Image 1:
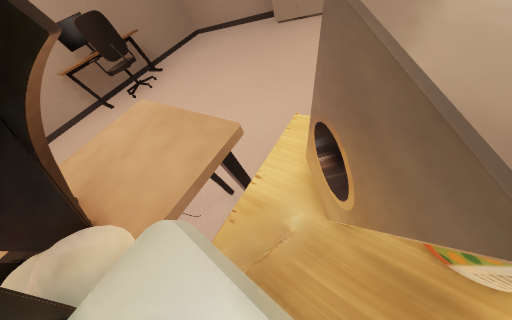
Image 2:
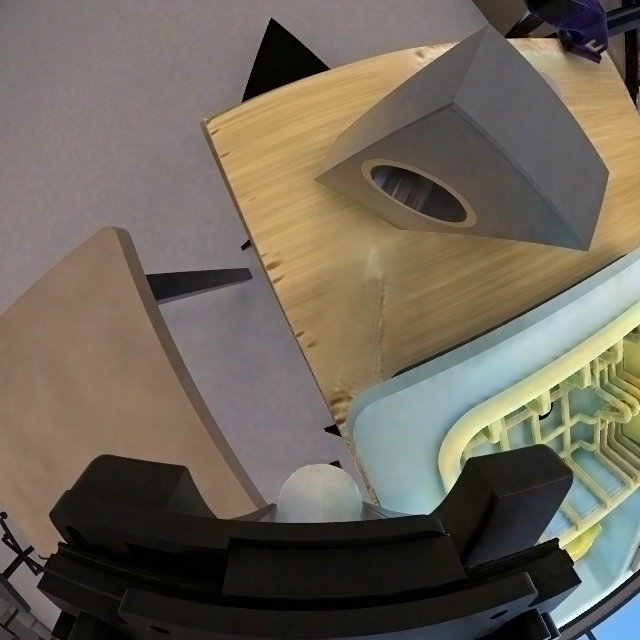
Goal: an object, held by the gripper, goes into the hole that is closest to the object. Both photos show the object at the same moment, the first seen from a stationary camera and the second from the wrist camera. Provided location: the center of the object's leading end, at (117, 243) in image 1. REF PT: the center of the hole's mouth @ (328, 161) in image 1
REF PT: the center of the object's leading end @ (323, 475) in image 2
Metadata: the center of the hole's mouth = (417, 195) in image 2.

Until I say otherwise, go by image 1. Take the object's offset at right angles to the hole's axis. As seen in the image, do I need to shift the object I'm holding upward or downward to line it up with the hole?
upward

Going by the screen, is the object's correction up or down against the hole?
The correction is up on the screen.

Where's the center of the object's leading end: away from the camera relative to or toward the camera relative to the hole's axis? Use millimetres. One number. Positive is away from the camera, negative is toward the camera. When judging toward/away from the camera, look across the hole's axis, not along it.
-11.5

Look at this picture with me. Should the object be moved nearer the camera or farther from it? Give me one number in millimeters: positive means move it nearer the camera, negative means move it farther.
-11.5 mm

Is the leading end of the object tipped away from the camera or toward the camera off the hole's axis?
Away

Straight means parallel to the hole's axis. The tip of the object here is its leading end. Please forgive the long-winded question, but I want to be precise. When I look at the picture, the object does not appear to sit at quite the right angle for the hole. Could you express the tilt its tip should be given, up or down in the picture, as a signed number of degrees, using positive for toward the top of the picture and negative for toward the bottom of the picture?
-24°

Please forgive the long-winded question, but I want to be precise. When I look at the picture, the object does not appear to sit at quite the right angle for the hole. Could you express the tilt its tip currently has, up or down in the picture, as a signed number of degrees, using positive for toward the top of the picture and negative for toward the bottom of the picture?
+24°
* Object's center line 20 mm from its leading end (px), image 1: (88, 266)
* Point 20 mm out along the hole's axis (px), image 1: (287, 171)
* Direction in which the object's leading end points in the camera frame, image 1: [0.79, -0.62, -0.01]
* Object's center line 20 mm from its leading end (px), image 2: (320, 505)
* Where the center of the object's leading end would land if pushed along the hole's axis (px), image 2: (464, 220)
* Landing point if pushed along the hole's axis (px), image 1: (348, 194)
